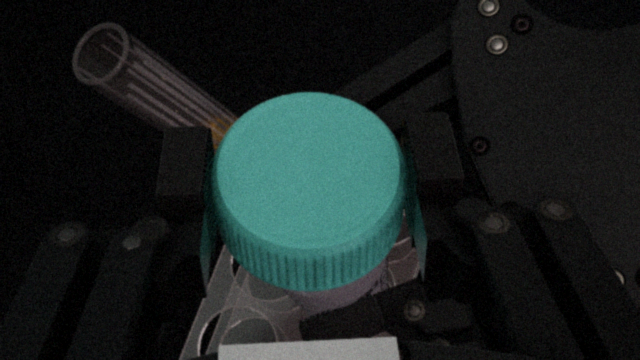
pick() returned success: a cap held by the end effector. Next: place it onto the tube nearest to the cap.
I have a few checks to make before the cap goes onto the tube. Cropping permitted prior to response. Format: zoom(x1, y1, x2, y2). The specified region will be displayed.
zoom(160, 40, 480, 360)
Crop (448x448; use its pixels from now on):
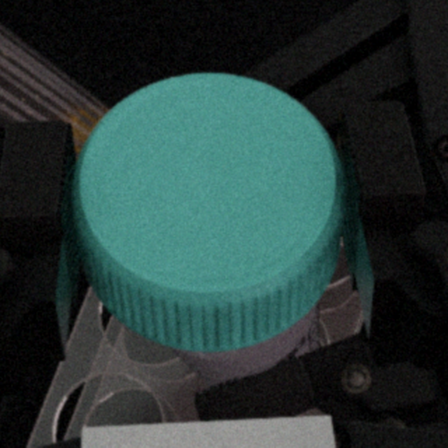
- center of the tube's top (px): (221, 265)
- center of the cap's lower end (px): (209, 231)
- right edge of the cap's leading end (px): (340, 233)
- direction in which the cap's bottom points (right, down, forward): [0.01, 0.51, 0.86]
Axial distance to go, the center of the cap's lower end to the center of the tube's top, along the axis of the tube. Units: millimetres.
Hard to tell from nearly end-on: about 5 to 21 mm. A side view would settle it.
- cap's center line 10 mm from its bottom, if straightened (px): (201, 209)
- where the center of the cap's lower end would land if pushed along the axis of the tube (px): (223, 264)
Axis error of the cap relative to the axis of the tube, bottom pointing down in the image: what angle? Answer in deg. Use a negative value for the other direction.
+13
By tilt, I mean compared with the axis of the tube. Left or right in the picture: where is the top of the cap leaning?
Right
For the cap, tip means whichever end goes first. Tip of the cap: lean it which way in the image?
Right
